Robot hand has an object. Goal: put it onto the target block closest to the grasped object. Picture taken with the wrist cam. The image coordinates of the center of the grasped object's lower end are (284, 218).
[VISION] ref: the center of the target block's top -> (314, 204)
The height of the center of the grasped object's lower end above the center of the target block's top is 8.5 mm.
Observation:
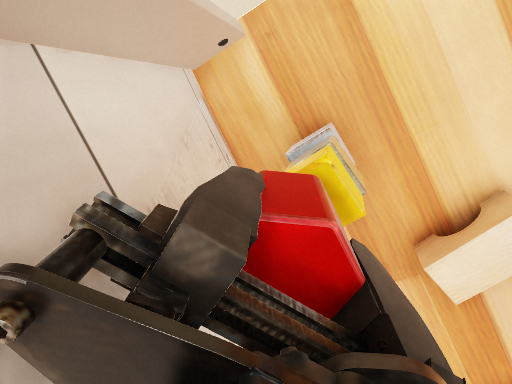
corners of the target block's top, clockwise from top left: (264, 193), (327, 154), (367, 215), (302, 249)
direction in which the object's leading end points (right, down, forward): [0.06, -0.34, 0.94]
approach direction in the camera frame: [0.24, -0.28, 0.93]
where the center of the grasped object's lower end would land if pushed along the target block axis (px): (287, 211)
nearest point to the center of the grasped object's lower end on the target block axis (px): (312, 211)
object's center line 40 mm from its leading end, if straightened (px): (260, 270)
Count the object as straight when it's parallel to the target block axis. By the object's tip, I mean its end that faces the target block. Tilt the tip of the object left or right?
Right
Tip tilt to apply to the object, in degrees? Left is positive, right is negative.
-11.0°
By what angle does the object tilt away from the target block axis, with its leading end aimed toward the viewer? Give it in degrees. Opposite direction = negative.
0.1
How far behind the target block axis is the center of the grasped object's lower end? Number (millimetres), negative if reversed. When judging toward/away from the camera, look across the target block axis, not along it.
7
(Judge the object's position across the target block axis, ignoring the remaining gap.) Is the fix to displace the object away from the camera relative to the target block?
No
